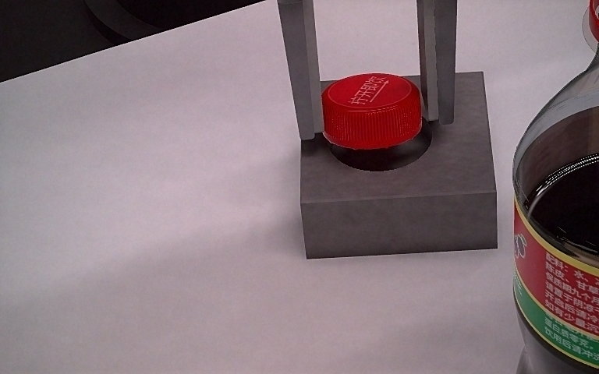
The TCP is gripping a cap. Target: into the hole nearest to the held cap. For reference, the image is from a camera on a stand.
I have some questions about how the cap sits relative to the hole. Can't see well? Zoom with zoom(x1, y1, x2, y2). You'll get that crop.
zoom(280, 40, 500, 260)
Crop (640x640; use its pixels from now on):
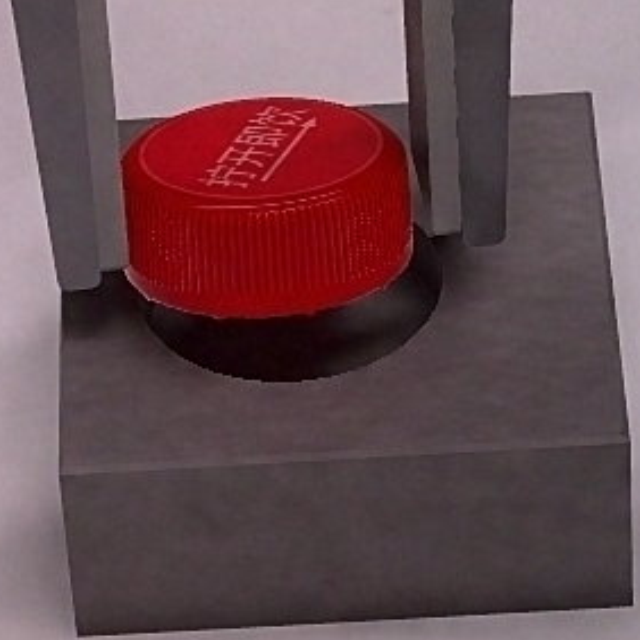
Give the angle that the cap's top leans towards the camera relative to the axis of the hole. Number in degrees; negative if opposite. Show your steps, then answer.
Lower end at (268, 259)
10 mm back along its center line: (262, 170)
If it were straight, that would be at (262, 183)
The difference has a component of 15.9 px further from the camera
At about 6.17 px/mm, that's 15.9 / 6.17 = 2.6 mm
Its top leans asin(2.6 / 10) = 15° that way, so its lower end points nearer to the camera
Final answer: -15
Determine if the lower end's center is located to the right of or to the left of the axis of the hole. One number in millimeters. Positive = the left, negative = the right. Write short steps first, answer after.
Lower end at (268, 259), hole at (289, 281)
Gap along the axis ≈ 5.4 mm
Pushed straight in, it lands at (271, 299)
Its miss has a component of 19.8 px to the left
Scale that way ≈ 9.67 px/mm
Offset = 19.8 / 9.67 = 2.0 mm
Final answer: +2.0
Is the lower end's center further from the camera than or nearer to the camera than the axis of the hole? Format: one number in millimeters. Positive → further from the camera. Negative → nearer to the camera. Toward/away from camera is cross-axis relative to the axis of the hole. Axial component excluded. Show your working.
Lower end at (268, 259), hole at (289, 281)
Gap along the axis ≈ 5.4 mm
Pushed straight in, it lands at (271, 299)
Its miss has a component of 16.3 px nearer to the camera
Scale that way ≈ 6.21 px/mm
Offset = 16.3 / 6.21 = 2.6 mm
Final answer: -2.6
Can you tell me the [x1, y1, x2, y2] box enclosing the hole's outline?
[137, 185, 442, 381]
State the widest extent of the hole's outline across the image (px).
306 px
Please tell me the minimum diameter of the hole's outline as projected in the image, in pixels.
196 px
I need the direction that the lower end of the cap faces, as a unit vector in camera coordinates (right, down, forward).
[0.08, 0.89, 0.45]
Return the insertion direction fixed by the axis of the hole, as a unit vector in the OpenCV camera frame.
[0.08, 0.74, 0.66]
